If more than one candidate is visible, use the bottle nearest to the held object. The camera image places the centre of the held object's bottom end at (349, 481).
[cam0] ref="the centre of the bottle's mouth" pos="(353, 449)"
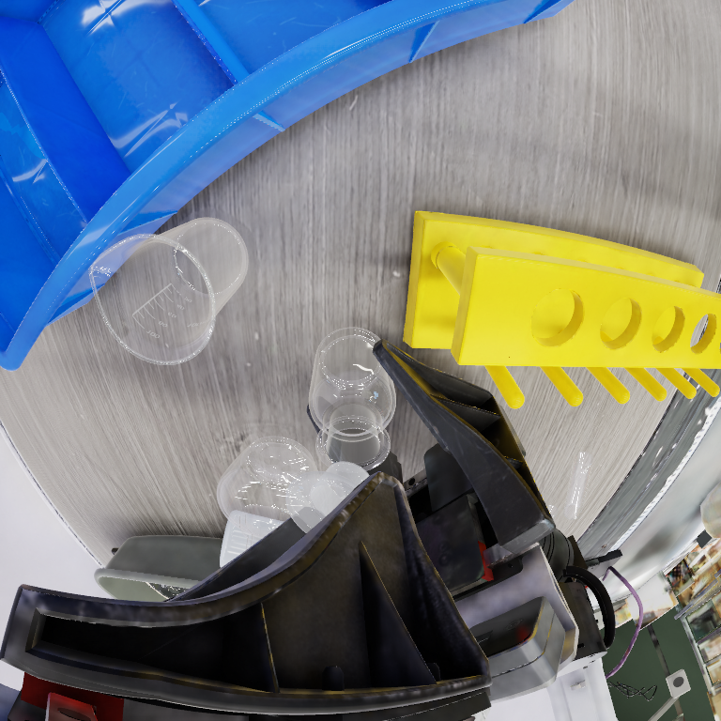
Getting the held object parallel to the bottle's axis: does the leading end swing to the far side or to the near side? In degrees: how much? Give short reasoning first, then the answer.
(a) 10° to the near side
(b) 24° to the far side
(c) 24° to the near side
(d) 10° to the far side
Leading end at (349, 481)
10 mm back along its center line: (340, 496)
If it were straight, that would be at (349, 500)
The difference has a component of 2.6 px to the near side
At about 1.45 px/mm, that's 2.6 / 1.45 = 1.8 mm
Its back end leans asin(1.8 / 10) = 10° that way, so its leading end points to the far side
=> a
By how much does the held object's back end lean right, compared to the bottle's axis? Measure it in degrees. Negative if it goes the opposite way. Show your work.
Leading end at (349, 481)
10 mm back along its center line: (340, 496)
If it were straight, that would be at (349, 500)
The difference has a component of 8.3 px left
At about 2.46 px/mm, that's 8.3 / 2.46 = 3.4 mm
Its back end leans asin(3.4 / 10) = 20° that way, so its leading end points right
=> -20
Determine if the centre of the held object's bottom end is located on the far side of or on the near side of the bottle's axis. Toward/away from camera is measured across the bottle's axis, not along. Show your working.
Leading end at (349, 481), bottle at (353, 449)
Gap along the axis ≈ 12.3 mm
Pushed straight in, it lands at (349, 461)
Its miss has a component of 11.7 px to the far side
Scale that way ≈ 1.54 px/mm
Offset = 11.7 / 1.54 = 7.6 mm
=> far side
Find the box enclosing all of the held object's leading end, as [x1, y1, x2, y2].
[325, 461, 373, 500]
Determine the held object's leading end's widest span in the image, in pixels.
50 px
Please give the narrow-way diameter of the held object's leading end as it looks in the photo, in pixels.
36 px
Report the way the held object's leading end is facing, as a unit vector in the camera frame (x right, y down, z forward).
[0.31, -0.32, 0.89]
